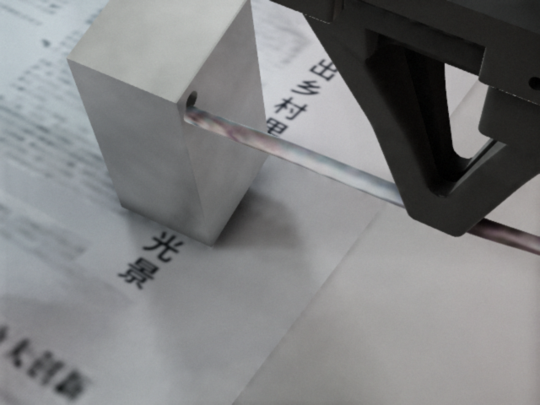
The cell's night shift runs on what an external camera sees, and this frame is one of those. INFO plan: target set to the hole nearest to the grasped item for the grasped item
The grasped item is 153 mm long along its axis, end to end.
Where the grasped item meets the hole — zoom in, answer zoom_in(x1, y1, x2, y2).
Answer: zoom_in(160, 60, 280, 180)
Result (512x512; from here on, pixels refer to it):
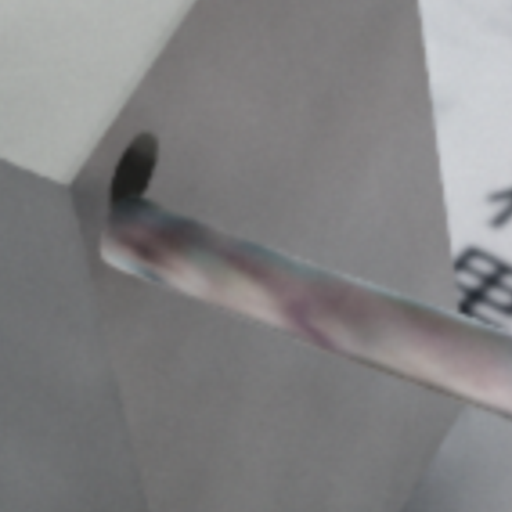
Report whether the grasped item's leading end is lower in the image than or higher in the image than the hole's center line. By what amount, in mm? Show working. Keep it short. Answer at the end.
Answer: Leading end at (119, 228), hole at (133, 173)
Gap along the axis ≈ 1.3 mm
Pushed straight in, it lands at (101, 221)
Its miss has a component of 56.6 px down in the image
Scale that way ≈ 15.69 px/mm
Offset = 56.6 / 15.69 = 3.6 mm
Answer: Lower, 3.6 mm
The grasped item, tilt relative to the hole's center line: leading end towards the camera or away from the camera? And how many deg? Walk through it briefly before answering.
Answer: If it were straight, the grasped item would be seen about 67° from end-on
It's seen about 64° from end-on
Its tail end leans 67 - 64 = 3° towards the camera, so its leading end points away from the camera
Answer: Away, 3°
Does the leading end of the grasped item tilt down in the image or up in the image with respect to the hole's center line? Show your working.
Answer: Leading end at (119, 228)
20 mm back along its center line: (392, 330)
If it were straight, that would be at (394, 342)
The difference has a component of 10.5 px up in the image
At about 16.08 px/mm, that's 10.5 / 16.08 = 0.7 mm
Its tail end leans asin(0.7 / 20) = 2° that way, so its leading end points down in the image
Answer: Down
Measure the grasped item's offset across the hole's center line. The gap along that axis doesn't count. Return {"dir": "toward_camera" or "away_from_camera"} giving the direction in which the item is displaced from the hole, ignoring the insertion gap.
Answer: {"dir": "toward_camera"}
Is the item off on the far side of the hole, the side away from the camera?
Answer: No
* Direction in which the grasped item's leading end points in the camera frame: [-0.87, -0.34, 0.34]
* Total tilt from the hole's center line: 3°
